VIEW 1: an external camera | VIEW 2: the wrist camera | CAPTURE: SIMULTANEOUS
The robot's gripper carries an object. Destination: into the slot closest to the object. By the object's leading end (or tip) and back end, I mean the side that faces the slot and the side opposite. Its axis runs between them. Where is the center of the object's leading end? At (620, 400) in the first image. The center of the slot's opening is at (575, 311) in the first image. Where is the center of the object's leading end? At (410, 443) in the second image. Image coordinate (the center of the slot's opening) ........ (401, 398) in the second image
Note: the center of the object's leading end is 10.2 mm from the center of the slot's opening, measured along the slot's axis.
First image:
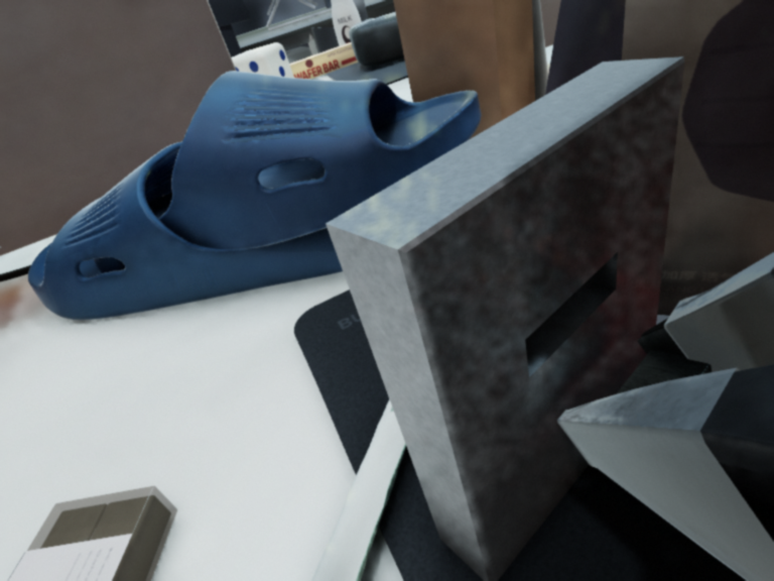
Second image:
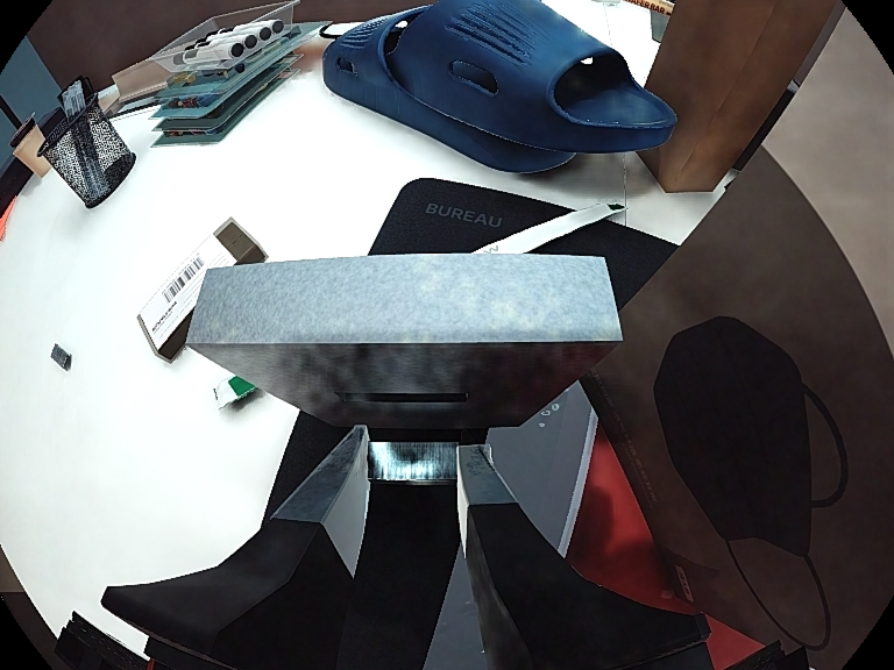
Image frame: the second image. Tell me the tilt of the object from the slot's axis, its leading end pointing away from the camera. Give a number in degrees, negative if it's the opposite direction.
13
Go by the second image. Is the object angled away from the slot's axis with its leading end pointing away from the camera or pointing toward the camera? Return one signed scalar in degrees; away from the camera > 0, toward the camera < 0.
13
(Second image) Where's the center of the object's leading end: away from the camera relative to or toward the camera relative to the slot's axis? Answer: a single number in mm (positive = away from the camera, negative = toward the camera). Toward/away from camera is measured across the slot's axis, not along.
20.9
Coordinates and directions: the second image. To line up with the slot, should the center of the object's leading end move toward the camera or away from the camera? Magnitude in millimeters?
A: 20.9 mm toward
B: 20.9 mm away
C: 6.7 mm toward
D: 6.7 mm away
A
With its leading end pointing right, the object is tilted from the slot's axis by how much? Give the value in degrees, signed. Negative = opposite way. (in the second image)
1
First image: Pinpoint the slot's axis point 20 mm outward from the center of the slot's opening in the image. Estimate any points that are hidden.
(678, 348)
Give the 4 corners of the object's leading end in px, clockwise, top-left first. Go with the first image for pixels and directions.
(649, 349), (653, 369), (587, 456), (581, 436)
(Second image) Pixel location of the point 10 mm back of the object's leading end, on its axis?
(409, 474)
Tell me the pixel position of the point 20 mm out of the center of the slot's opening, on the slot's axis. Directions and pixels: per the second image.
(400, 474)
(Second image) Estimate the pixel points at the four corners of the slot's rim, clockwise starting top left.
(333, 392), (467, 393), (466, 401), (345, 401)
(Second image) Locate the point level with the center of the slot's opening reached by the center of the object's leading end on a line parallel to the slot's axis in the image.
(411, 412)
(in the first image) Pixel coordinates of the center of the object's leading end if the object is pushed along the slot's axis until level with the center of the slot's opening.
(577, 379)
